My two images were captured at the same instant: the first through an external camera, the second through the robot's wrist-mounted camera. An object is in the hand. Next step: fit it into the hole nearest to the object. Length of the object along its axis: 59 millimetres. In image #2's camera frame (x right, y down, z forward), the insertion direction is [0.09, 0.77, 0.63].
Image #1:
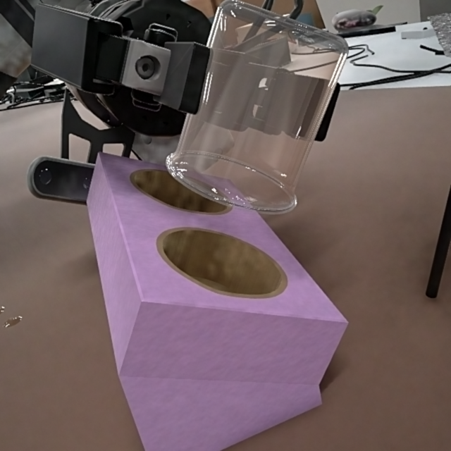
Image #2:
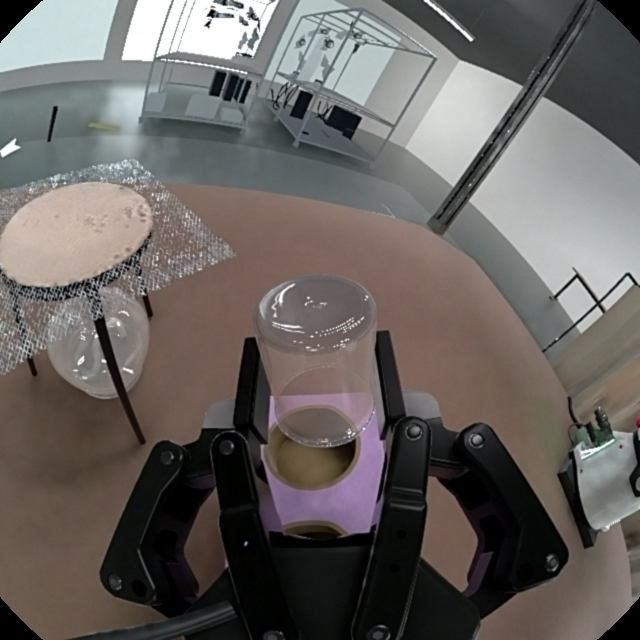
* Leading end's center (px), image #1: (231, 183)
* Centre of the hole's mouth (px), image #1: (222, 260)
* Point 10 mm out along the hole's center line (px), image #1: (230, 238)
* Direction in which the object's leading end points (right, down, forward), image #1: [-0.31, 0.87, 0.39]
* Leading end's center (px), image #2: (324, 401)
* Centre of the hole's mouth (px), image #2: (312, 443)
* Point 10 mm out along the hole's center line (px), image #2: (309, 435)
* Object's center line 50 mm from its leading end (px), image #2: (315, 319)
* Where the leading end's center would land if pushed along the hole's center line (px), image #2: (329, 434)
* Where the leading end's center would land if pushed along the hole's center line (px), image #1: (203, 263)
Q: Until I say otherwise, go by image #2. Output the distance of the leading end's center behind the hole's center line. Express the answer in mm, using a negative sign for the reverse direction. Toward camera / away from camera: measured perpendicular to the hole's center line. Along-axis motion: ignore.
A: 3.6
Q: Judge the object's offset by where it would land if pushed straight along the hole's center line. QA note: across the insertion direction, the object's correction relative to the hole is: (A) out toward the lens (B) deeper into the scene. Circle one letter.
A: A
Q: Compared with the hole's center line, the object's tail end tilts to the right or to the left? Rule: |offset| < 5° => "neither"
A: neither
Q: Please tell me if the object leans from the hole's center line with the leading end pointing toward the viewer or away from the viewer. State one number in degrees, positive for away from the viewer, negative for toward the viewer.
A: -2
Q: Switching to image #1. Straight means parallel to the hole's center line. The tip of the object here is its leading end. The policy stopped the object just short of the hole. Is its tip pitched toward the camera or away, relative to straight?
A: Its tip is pitched away from the camera.
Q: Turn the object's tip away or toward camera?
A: toward
